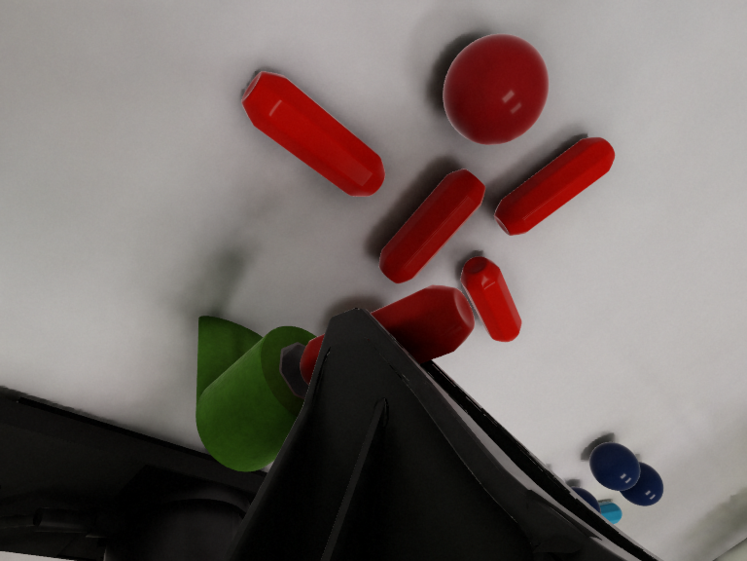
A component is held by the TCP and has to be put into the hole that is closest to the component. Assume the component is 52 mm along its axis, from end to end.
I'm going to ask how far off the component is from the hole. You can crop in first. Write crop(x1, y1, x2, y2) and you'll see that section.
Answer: crop(220, 180, 500, 460)
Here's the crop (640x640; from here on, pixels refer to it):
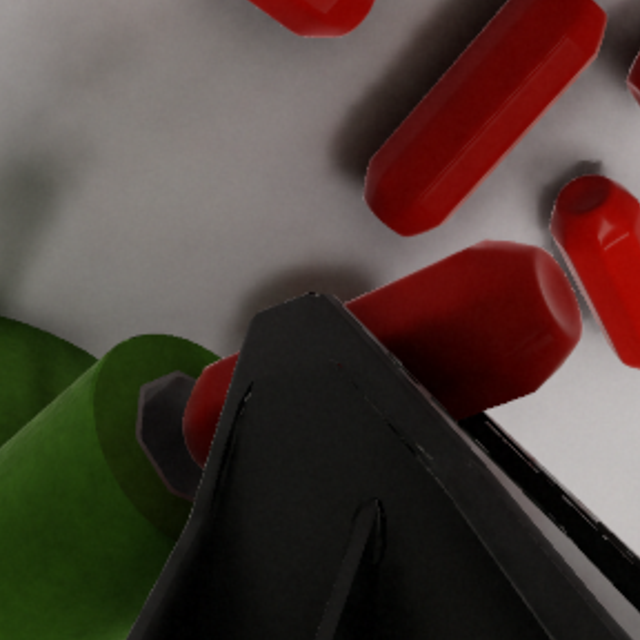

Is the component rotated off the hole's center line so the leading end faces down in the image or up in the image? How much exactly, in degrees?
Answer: 12 degrees up

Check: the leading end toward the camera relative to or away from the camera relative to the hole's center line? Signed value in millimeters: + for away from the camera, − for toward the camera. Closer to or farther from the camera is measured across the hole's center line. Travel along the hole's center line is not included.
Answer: 0
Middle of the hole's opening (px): [198, 439]
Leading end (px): [211, 435]
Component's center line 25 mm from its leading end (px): [361, 374]
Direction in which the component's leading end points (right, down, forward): [-0.79, 0.39, 0.48]
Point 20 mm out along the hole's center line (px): [298, 362]
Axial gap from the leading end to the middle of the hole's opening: 2 mm
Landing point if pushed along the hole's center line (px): [202, 442]
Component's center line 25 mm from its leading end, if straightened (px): [340, 336]
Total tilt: 12 degrees
